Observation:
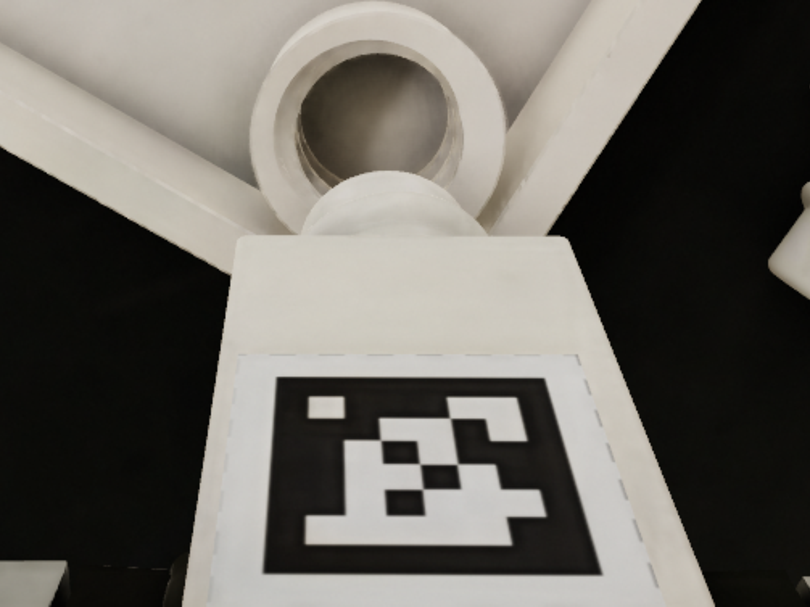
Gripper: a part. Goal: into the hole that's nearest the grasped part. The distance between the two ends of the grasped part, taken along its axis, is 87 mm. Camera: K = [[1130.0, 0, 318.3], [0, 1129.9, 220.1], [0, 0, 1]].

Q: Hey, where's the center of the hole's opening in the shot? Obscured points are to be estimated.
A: [371, 134]

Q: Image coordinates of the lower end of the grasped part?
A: [385, 244]

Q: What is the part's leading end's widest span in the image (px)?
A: 172

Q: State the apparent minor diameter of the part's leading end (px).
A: 150

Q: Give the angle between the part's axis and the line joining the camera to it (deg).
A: 29

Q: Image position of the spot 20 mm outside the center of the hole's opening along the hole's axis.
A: [376, 166]

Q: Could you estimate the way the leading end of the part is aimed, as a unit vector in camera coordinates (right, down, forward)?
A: [0.01, -0.46, 0.89]

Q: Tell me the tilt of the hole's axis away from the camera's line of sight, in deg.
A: 10

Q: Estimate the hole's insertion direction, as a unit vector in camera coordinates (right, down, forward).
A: [0.02, -0.25, 0.97]

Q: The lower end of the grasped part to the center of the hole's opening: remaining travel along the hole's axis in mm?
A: Hard to tell when looking along the axis: roughly 1 to 16 mm. A look from the side would help.

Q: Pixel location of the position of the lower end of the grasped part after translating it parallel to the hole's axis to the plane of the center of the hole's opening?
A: [381, 216]

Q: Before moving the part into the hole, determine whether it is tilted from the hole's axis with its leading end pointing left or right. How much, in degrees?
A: 1° left

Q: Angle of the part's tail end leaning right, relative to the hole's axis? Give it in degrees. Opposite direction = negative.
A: 1

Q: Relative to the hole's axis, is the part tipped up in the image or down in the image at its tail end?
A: down

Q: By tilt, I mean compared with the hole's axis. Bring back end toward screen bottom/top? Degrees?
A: Toward screen top, 13°

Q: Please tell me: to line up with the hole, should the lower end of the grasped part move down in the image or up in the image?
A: up

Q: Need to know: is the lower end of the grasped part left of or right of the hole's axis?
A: right

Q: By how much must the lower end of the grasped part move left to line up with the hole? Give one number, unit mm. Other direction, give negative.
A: 1.4
